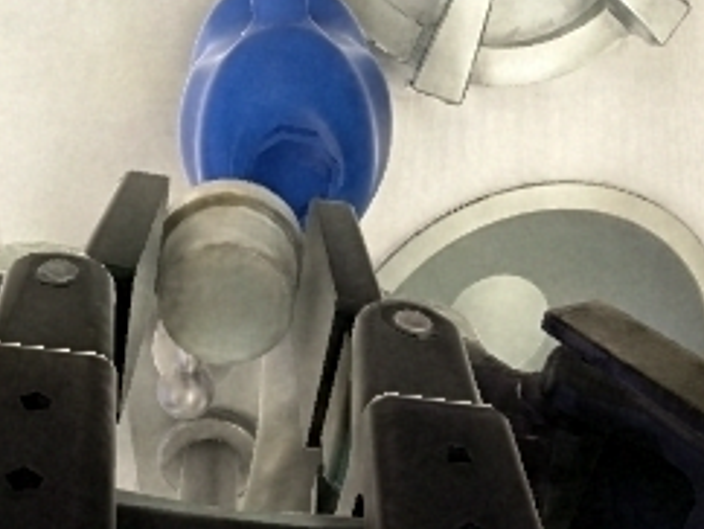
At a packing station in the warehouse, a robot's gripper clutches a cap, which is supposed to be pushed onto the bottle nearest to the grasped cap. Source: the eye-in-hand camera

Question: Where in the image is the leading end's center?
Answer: (229, 250)
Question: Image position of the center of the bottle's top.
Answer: (291, 180)
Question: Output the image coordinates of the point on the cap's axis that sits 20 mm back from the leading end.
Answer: (226, 296)
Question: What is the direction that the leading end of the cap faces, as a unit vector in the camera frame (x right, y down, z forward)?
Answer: [-0.01, -0.14, 0.99]
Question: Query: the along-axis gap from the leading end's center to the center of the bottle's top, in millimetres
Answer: 31 mm
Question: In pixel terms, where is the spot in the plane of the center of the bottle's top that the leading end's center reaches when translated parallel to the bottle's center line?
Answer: (235, 198)
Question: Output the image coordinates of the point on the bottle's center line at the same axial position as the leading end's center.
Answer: (296, 229)
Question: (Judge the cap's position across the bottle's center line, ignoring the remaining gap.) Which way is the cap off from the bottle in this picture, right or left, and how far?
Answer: Left, 11 mm
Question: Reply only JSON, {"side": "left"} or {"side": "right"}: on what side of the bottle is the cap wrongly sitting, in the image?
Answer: {"side": "left"}
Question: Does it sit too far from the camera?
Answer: Yes.
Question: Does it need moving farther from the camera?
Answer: No.
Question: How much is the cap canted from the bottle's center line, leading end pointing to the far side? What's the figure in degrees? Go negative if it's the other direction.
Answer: 0.4
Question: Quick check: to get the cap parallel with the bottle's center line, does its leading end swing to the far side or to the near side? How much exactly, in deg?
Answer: Near side, 0.4°
